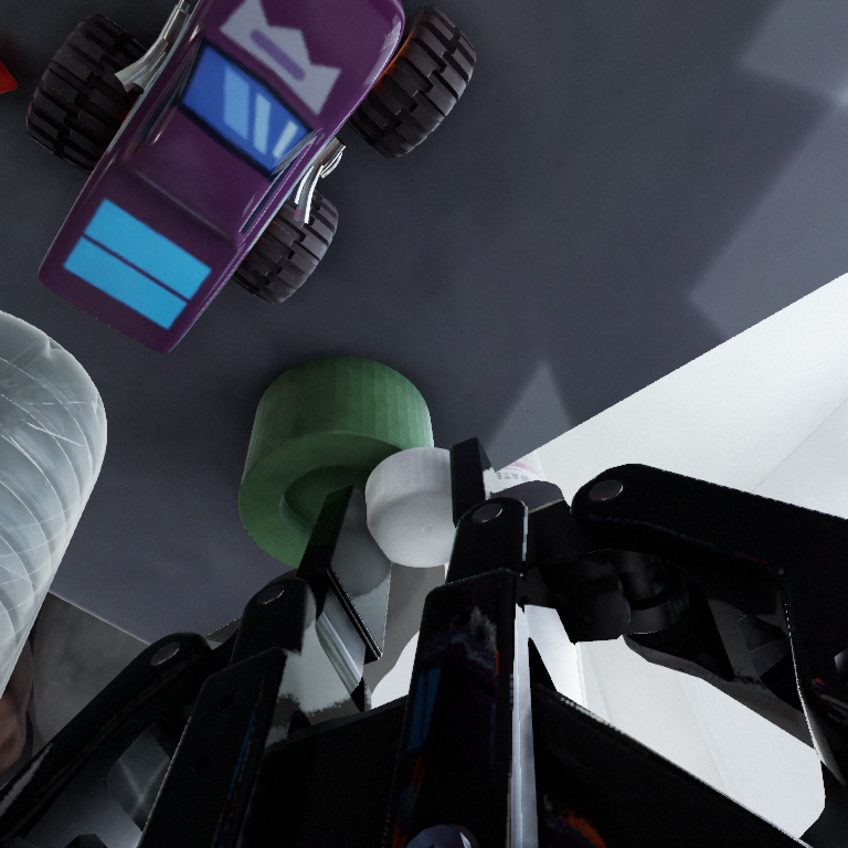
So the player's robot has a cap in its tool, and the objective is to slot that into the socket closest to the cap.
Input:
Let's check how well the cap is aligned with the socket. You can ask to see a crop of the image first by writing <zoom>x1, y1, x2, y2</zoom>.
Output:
<zoom>130, 250, 610, 730</zoom>
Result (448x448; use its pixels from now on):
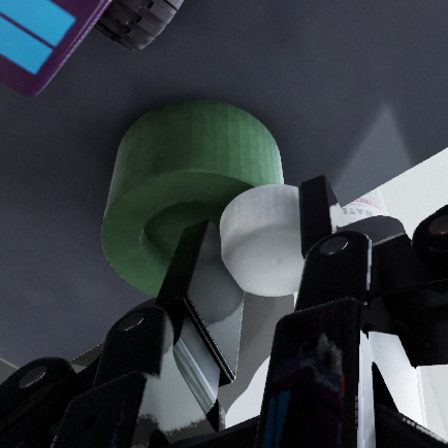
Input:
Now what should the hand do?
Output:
Move the cap 19.8 mm to the left and 7.5 mm away from the viewer. Then guide it straight in.
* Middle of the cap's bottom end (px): (273,225)
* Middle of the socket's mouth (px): (197,243)
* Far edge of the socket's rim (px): (200,281)
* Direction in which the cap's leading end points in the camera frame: [-0.08, -0.61, 0.79]
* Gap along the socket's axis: 2.0 mm
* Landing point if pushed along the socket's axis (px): (272,220)
